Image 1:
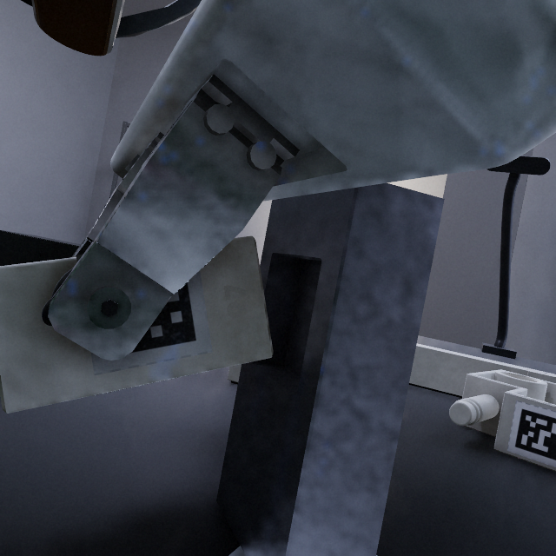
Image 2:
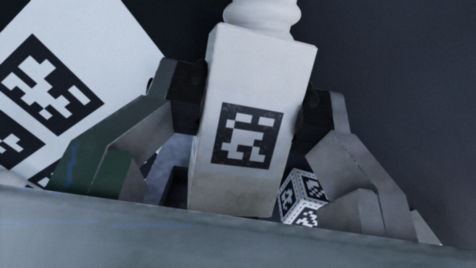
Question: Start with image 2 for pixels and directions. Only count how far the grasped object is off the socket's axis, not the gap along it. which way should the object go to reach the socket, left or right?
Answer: left
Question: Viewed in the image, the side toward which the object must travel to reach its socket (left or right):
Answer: Left
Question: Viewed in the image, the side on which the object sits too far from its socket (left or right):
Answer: Right
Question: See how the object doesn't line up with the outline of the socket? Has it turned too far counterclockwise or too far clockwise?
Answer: counterclockwise
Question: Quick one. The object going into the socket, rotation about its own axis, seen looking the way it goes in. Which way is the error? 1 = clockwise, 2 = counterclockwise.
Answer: 2
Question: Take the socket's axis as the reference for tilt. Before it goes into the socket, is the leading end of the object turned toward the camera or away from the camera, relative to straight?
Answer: toward
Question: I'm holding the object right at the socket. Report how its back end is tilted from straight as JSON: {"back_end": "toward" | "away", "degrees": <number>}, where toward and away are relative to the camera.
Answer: {"back_end": "away", "degrees": 17.5}
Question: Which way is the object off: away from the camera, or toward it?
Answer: toward
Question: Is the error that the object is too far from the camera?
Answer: No
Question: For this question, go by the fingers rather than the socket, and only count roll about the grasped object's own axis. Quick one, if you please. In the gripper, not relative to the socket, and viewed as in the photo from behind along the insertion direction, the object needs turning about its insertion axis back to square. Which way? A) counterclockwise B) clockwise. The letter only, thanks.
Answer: B
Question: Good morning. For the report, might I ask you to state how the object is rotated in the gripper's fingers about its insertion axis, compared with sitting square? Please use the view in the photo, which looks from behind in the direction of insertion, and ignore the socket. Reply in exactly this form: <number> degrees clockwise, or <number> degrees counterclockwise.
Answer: 8.6 degrees counterclockwise
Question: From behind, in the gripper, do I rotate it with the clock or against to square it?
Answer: with
